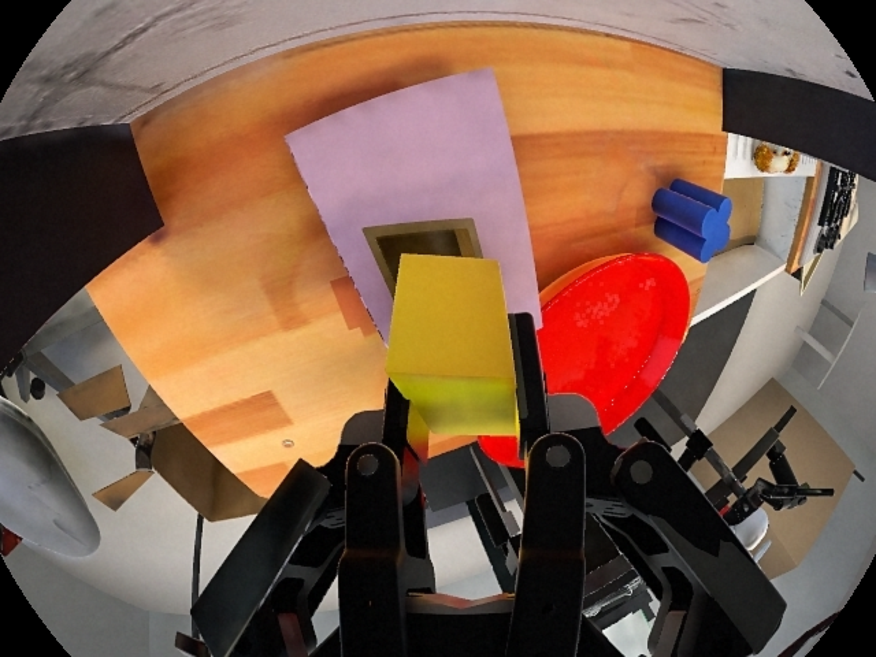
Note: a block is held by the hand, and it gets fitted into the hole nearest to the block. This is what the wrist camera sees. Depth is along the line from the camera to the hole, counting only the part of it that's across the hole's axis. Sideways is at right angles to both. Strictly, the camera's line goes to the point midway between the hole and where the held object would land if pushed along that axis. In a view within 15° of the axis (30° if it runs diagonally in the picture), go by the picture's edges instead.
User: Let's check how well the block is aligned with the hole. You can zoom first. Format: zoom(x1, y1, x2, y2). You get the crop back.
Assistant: zoom(280, 130, 620, 470)
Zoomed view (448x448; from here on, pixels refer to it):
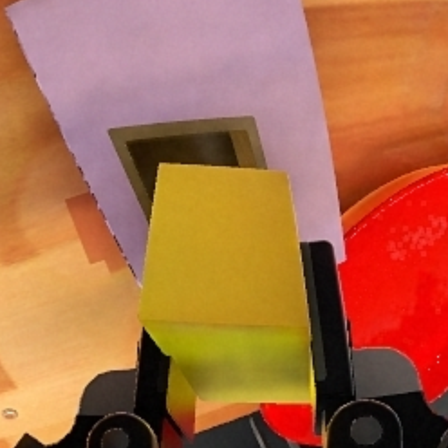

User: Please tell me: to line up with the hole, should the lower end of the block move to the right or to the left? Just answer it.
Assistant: left

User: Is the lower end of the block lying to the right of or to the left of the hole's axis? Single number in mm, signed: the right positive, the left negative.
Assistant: 3.0

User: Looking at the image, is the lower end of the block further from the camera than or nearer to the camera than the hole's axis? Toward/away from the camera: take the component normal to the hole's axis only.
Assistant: further

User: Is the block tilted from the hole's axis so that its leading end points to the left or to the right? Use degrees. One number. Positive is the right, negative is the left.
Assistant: 24

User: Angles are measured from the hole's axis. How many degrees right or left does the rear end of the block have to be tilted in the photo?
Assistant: 24° right.

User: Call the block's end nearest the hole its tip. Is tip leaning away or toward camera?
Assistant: toward

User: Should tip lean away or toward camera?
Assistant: away

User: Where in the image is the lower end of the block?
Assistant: (241, 224)

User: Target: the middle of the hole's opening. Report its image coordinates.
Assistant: (210, 201)

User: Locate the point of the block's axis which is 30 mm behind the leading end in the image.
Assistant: (245, 330)

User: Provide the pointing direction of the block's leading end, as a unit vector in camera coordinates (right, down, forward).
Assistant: [0.02, -0.79, 0.62]

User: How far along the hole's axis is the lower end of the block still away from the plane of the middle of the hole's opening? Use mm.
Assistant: 11.3 mm

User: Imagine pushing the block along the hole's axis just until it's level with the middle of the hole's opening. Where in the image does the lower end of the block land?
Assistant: (226, 203)
